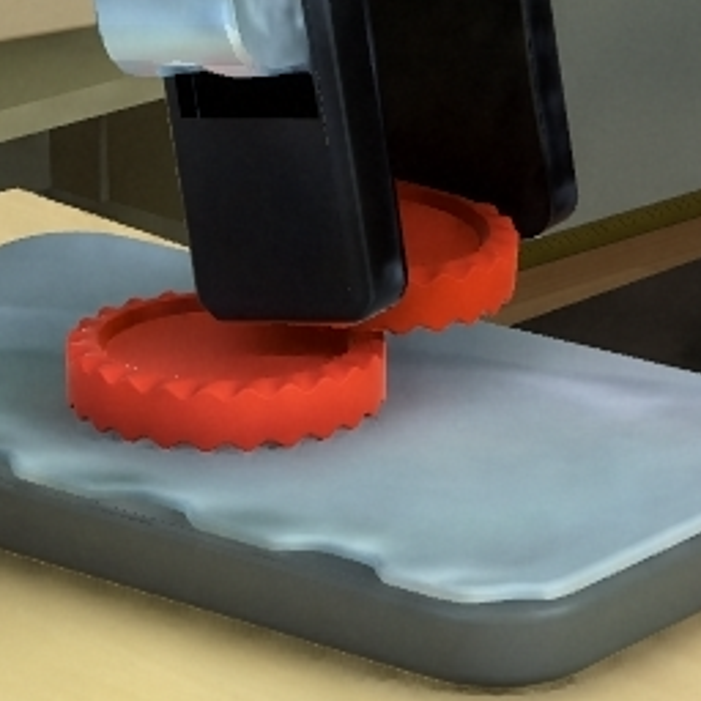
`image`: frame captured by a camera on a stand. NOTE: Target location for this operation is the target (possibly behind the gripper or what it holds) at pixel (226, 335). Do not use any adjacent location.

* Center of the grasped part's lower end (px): (358, 280)
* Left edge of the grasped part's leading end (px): (201, 271)
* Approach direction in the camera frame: [0.00, 0.95, 0.30]
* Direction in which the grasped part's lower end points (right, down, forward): [-0.07, 0.94, 0.33]
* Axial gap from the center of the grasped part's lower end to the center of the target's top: 2.3 mm
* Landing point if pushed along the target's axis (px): (358, 301)

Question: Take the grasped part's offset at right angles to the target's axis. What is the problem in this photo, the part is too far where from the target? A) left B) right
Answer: B

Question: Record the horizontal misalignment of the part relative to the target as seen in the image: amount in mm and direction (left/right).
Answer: 13.4 mm right

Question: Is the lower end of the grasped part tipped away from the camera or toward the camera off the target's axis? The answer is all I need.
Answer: Away

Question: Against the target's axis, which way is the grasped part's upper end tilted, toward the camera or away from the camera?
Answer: Toward

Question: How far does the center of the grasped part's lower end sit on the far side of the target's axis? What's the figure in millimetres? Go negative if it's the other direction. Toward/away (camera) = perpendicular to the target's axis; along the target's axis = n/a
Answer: +10.4

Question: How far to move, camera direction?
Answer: 10.4 mm toward the camera.

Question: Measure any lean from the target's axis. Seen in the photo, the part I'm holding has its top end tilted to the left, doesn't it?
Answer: No

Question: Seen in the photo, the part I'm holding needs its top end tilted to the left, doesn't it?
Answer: Yes
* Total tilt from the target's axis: 4.5°
